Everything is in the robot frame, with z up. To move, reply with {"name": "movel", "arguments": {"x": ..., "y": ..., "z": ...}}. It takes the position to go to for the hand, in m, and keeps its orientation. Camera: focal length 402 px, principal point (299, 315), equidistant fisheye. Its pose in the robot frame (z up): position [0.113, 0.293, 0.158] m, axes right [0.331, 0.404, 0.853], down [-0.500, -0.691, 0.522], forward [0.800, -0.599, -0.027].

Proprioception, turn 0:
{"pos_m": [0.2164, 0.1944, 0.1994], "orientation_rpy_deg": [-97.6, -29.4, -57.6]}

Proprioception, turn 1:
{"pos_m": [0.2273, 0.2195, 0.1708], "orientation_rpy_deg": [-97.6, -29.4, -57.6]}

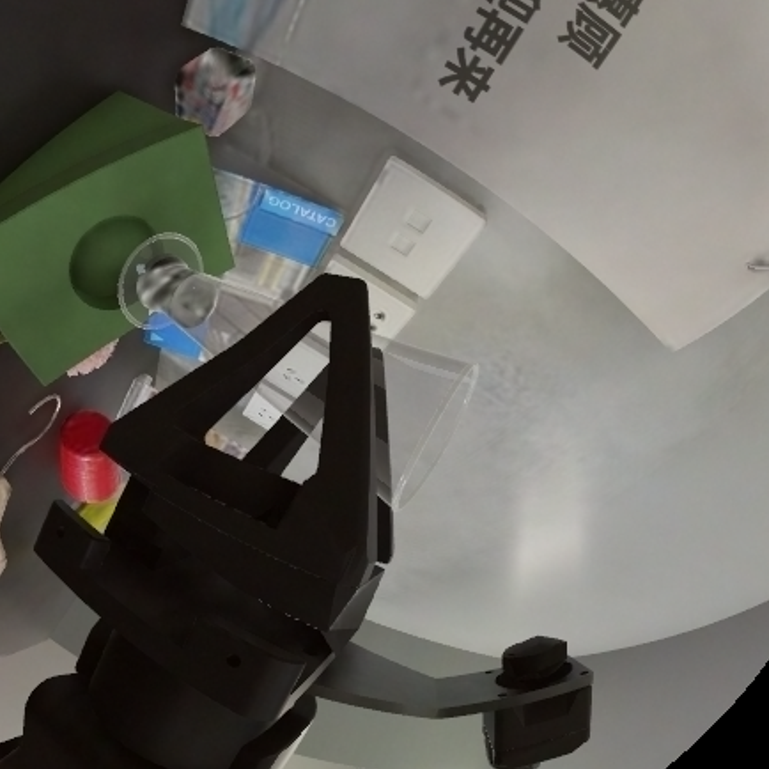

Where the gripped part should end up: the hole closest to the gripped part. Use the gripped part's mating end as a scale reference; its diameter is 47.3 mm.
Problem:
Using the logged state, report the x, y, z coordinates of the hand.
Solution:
[0.2273, 0.2195, 0.1708]

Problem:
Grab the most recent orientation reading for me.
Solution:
[-97.6, -29.4, -57.6]
